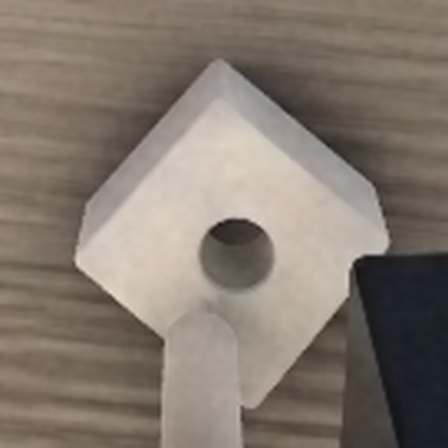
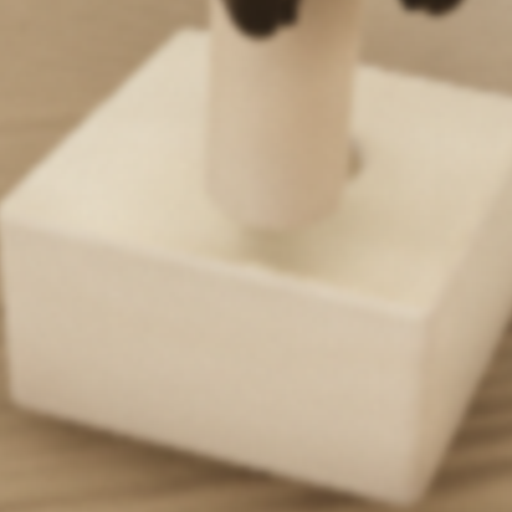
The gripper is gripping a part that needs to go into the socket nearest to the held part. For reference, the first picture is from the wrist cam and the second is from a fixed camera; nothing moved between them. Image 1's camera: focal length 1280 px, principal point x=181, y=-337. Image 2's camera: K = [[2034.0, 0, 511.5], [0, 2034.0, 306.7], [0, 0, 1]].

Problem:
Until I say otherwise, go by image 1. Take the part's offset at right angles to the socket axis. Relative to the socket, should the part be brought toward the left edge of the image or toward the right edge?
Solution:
It should be brought toward the right edge.

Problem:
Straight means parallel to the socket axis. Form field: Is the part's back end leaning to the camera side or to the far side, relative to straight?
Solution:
The back end leans 5° to the far side.

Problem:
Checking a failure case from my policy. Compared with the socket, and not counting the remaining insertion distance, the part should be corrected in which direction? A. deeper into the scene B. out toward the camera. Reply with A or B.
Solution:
B

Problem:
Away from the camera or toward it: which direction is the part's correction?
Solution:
Toward the camera.
